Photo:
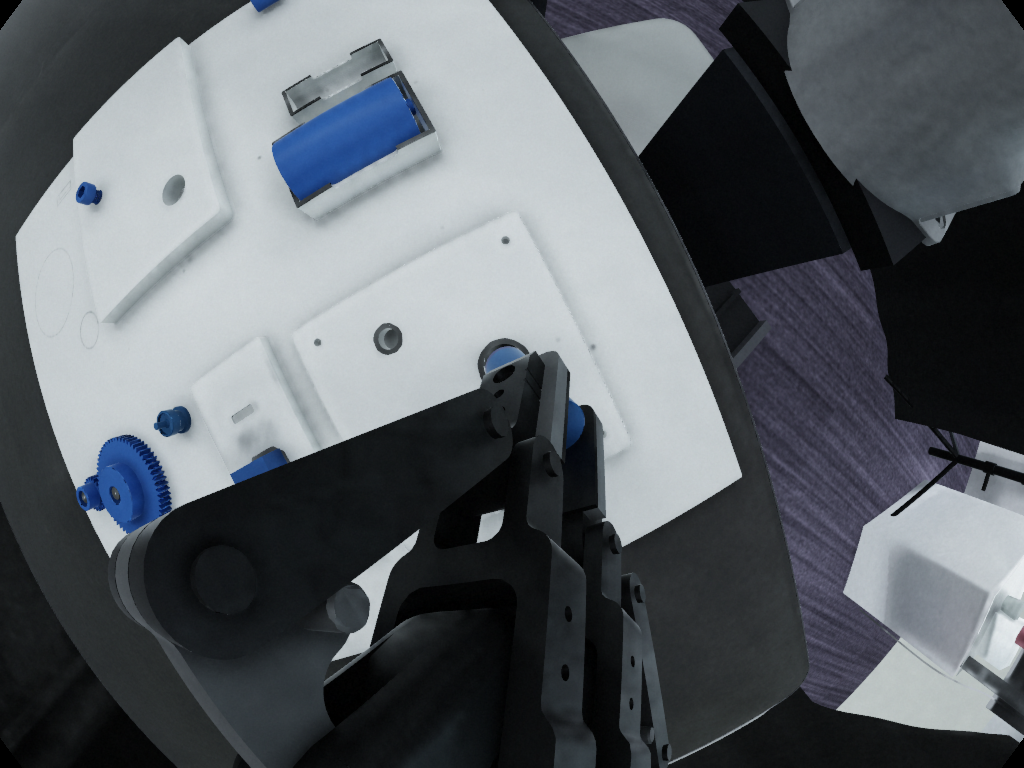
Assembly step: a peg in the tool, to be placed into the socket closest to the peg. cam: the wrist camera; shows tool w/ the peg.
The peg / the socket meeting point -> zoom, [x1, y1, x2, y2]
[460, 320, 560, 420]
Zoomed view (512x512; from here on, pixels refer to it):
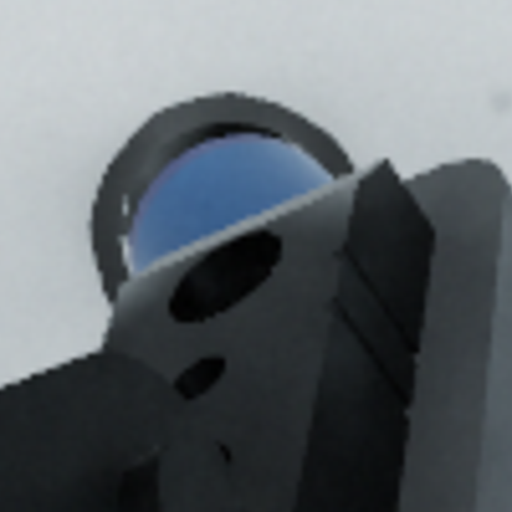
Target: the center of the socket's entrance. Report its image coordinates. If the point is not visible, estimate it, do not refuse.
(229, 231)
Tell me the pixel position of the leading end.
(235, 239)
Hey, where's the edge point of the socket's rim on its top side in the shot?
(229, 121)
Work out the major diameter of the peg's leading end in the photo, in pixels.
222
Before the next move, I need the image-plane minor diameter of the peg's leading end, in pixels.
200
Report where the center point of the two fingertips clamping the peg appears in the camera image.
(448, 476)
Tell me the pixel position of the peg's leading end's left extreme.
(127, 249)
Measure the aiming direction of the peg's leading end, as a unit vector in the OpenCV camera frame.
[-0.29, -0.36, 0.88]
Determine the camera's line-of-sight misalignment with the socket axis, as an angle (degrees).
3
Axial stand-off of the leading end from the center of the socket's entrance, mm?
Hard to tell when looking along the axis: about 3 to 21 mm. A look from the side would settle it.
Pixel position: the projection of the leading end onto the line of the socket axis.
(233, 241)
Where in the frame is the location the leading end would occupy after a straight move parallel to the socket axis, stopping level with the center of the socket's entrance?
(232, 228)
